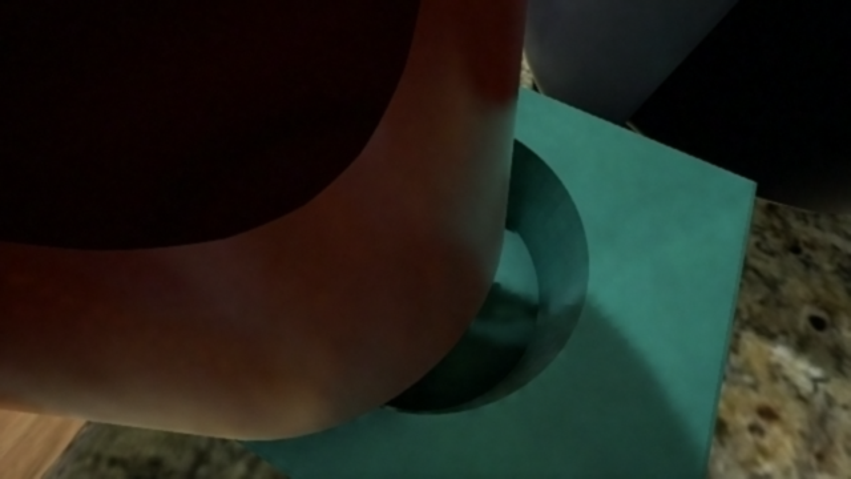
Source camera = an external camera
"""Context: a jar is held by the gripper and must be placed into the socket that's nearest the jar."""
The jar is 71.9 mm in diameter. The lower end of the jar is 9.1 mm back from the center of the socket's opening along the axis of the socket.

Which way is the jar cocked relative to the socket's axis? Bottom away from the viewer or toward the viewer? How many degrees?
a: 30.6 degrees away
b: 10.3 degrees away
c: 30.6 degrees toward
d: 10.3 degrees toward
d
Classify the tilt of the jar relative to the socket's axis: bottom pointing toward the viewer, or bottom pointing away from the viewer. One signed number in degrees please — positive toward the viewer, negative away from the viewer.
10.3
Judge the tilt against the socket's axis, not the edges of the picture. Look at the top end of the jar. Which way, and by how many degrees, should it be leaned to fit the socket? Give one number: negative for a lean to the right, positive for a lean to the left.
-7.4°
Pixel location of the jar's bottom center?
(316, 233)
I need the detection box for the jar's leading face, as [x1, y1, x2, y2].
[141, 117, 492, 429]
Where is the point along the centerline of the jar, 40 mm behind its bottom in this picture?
(171, 23)
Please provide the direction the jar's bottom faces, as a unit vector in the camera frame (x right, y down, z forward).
[0.13, 0.53, 0.84]
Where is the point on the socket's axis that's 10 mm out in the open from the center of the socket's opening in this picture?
(430, 215)
